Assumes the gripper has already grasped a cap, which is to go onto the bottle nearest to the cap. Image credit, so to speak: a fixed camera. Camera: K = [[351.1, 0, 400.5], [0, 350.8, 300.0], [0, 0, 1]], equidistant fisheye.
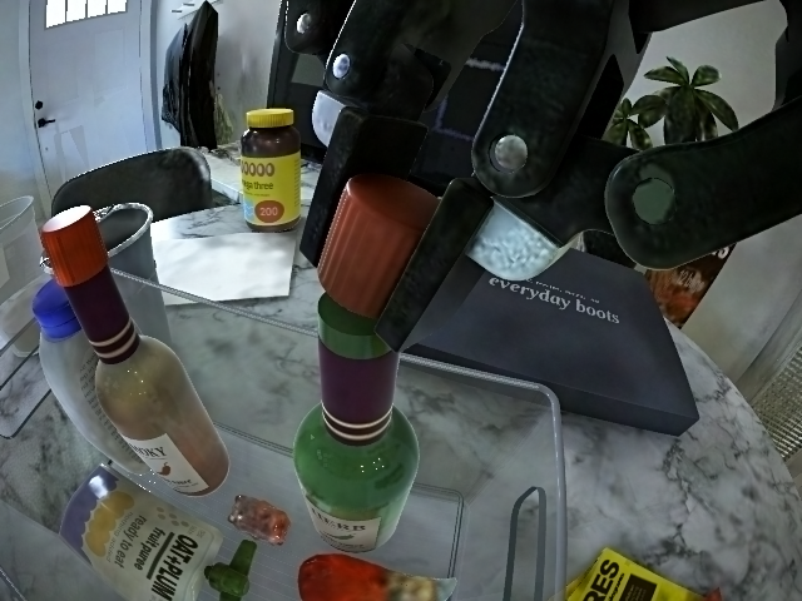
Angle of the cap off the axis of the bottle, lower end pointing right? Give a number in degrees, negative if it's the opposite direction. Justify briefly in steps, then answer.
Lower end at (368, 281)
20 mm back along its center line: (402, 207)
If it were straight, that would be at (374, 199)
The difference has a component of 28.1 px right
At about 5.07 px/mm, that's 28.1 / 5.07 = 5.5 mm
Its rear end leans asin(5.5 / 20) = 16° that way, so its lower end points left
Final answer: -16
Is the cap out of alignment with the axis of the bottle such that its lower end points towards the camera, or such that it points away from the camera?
Away
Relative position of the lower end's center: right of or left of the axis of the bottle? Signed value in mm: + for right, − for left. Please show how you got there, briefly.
Lower end at (368, 281), bottle at (361, 305)
Gap along the axis ≈ 6.4 mm
Pushed straight on, it lands at (366, 303)
Its miss has a component of 5.6 px right
Scale that way ≈ 4.21 px/mm
Offset = 5.6 / 4.21 = 1.3 mm
Final answer: 1.3
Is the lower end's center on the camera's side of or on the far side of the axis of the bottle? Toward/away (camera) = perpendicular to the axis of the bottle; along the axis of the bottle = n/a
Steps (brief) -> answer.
Lower end at (368, 281), bottle at (361, 305)
Gap along the axis ≈ 6.4 mm
Pushed straight on, it lands at (366, 303)
Its miss has a component of 2.4 px away from the camera
Scale that way ≈ 2.66 px/mm
Offset = 2.4 / 2.66 = 0.9 mm
Final answer: Far side
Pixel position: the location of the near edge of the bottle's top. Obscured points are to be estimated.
(359, 336)
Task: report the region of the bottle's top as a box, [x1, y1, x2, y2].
[317, 280, 404, 335]
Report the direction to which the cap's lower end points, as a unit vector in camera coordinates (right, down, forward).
[-0.38, 0.71, 0.59]
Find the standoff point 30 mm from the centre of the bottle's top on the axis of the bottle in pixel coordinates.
(369, 183)
